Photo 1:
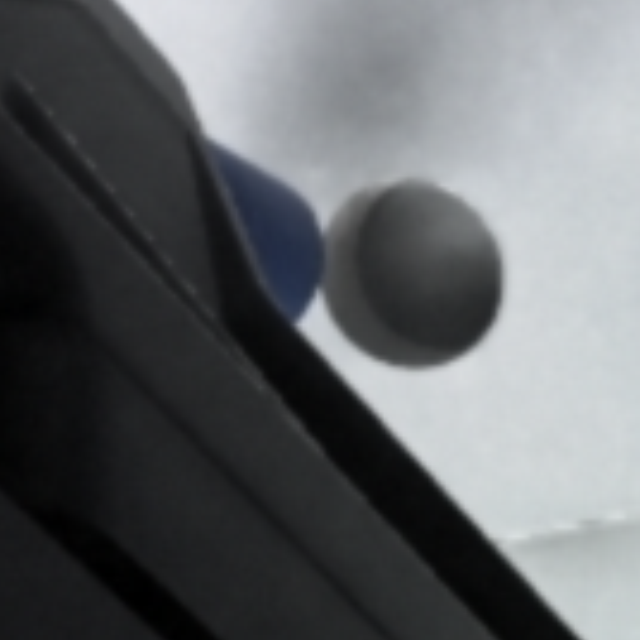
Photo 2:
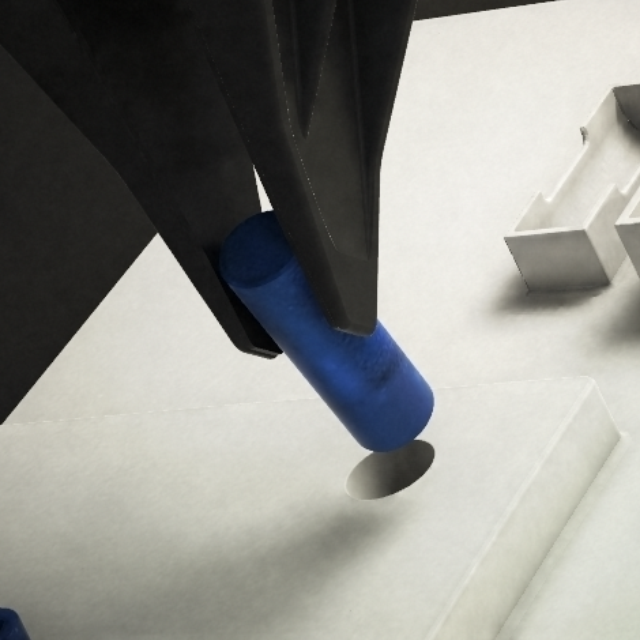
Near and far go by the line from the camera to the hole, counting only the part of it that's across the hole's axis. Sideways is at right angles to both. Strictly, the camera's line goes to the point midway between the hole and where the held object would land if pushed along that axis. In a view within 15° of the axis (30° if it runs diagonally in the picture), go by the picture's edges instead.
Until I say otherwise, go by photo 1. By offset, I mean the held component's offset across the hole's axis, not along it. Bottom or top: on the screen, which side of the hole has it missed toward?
top

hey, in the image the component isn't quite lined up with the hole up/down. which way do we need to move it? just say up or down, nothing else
down

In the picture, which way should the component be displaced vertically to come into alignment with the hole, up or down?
Down

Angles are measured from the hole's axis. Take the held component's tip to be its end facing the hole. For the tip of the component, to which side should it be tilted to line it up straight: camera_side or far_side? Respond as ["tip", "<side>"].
["tip", "far_side"]

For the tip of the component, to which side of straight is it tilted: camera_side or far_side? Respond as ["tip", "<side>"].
["tip", "camera_side"]

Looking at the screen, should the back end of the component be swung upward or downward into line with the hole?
downward

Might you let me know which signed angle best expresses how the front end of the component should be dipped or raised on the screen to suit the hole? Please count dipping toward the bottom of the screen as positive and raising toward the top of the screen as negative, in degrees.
-20°

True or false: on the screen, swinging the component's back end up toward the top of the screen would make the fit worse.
True

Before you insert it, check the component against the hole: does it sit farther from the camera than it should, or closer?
Farther
